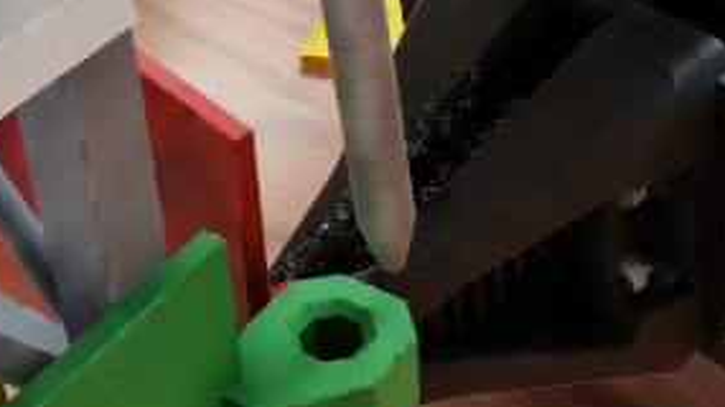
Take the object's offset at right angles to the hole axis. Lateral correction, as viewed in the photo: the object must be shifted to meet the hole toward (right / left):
Left

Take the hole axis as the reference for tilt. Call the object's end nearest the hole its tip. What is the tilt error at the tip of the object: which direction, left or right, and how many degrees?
Right, 5°

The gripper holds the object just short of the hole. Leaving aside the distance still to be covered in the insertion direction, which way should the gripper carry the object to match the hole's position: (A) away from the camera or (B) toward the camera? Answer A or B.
B

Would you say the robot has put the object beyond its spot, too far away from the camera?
Yes

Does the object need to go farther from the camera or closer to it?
Closer to the camera, by 4.7 mm.

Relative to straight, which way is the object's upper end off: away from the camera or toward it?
Its upper end is off away from the camera.

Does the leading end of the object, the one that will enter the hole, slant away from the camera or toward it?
toward

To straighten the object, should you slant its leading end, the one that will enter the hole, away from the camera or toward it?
away
